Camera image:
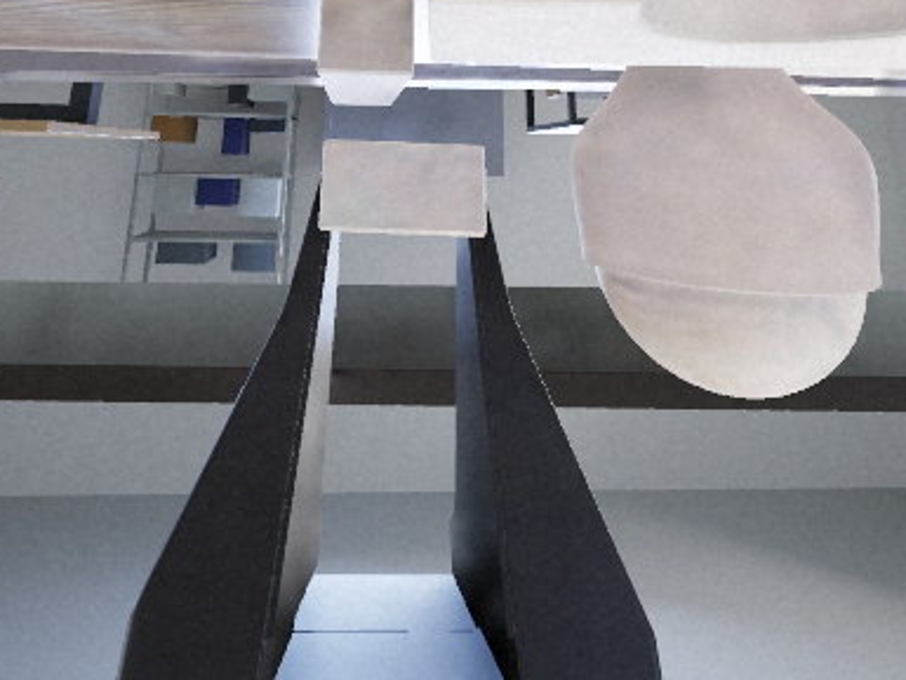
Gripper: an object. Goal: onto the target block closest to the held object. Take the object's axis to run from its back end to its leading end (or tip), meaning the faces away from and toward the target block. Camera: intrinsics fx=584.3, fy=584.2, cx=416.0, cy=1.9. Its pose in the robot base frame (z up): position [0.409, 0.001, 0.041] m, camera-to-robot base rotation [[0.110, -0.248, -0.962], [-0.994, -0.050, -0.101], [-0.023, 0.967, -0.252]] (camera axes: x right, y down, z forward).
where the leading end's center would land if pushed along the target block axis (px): (402, 101)
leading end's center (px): (400, 153)
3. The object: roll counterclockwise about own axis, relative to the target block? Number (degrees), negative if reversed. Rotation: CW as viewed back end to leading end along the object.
+4
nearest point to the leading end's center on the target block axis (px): (360, 152)
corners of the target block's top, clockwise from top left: (313, 72), (416, 75), (392, 106), (330, 104)
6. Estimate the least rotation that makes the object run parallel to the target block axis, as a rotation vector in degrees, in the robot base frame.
[1, -4, 0]
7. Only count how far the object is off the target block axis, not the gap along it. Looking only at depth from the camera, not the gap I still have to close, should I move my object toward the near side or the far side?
Toward the near side.
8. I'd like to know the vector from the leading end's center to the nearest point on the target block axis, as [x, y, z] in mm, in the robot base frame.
[16.2, 9.3, 0.0]
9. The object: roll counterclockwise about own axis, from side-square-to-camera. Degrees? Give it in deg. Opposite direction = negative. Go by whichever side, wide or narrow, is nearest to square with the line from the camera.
-1
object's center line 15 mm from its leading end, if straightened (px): (398, 224)
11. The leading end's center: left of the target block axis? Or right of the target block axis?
right
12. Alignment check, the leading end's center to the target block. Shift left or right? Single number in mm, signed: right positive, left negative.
-8.5
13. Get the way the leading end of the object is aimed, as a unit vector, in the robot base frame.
[-0.06, -0.02, -1.00]
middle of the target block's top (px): (362, 93)
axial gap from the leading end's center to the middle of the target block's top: 11.4 mm
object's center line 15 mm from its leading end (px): (397, 224)
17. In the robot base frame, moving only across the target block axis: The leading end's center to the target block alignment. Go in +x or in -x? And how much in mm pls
Unclear from this view: somewhere between 10.0 mm +x and 29.0 mm +x. A closer look or another angle would help.
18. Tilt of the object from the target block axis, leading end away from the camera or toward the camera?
away
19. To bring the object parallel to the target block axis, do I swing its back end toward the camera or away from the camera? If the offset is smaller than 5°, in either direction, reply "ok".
ok
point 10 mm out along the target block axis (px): (360, 144)
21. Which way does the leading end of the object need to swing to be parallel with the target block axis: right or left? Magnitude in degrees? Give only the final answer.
left, 1°
